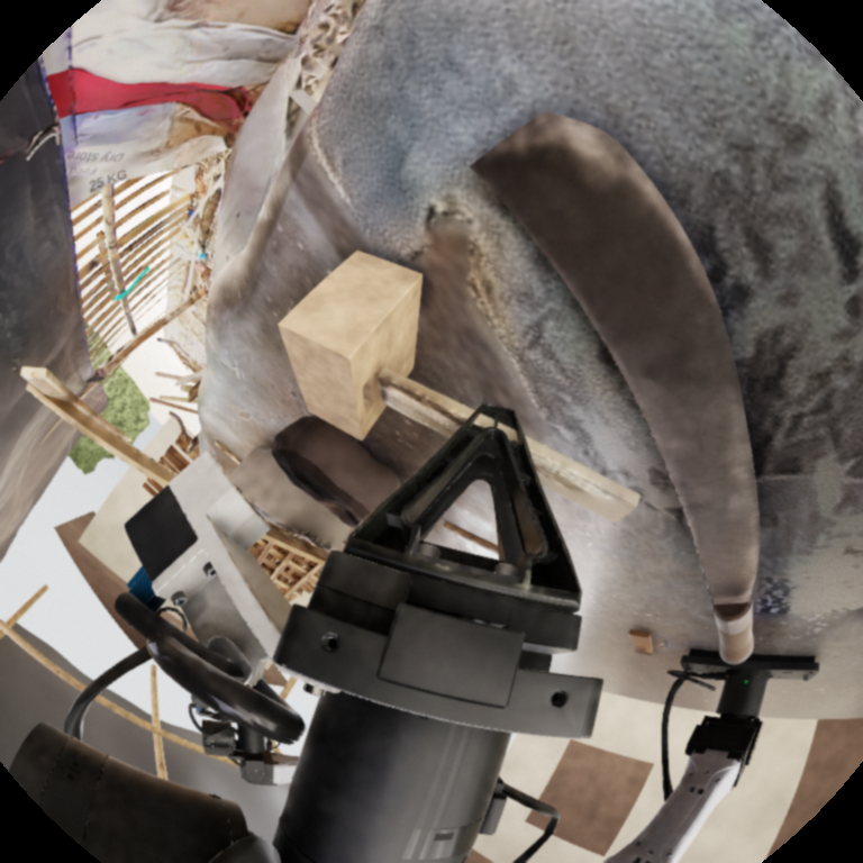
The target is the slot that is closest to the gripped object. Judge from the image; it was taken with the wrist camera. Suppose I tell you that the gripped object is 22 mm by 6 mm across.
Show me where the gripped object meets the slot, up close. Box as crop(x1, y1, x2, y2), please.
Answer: crop(340, 340, 490, 490)
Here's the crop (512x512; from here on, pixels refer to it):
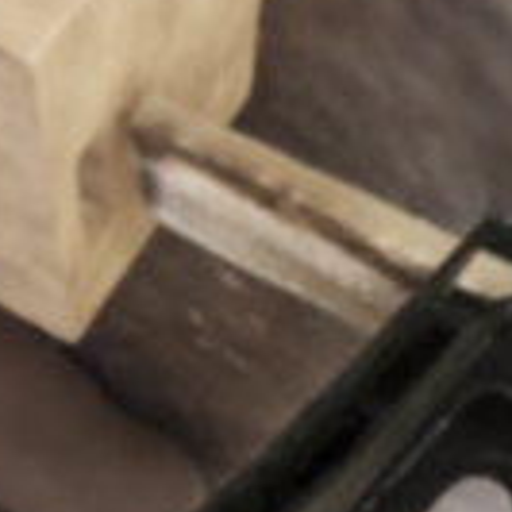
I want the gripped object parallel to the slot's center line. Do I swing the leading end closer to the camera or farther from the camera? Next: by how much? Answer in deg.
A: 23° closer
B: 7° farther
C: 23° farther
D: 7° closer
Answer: D
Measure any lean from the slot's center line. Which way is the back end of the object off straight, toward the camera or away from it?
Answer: Toward the camera, by 7°.
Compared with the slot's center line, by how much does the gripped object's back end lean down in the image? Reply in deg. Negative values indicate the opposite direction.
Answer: 0
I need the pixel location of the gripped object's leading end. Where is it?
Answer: [149, 159]
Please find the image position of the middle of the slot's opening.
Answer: [94, 193]
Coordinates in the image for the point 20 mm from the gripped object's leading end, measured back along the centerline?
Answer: [286, 227]
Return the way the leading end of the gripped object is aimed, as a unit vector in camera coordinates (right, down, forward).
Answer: [-0.86, -0.44, 0.25]
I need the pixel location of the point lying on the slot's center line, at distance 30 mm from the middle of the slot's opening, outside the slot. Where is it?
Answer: [305, 302]
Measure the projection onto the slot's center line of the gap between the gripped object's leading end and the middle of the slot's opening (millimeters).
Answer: 4.3
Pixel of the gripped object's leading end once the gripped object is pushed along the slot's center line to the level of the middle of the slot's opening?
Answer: [120, 144]
